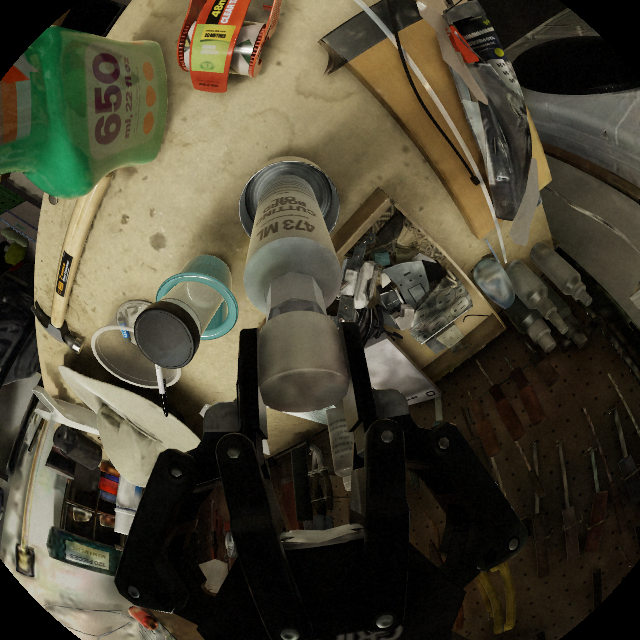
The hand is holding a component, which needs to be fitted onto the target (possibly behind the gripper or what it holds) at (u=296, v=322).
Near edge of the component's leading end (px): (296, 310)
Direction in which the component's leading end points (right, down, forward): [-0.13, -0.74, 0.67]

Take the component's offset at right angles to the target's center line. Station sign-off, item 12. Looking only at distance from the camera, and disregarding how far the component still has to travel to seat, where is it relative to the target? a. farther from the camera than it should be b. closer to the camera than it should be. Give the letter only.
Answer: b
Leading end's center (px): (298, 338)
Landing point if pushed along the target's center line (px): (296, 319)
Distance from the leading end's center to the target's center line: 1.6 mm
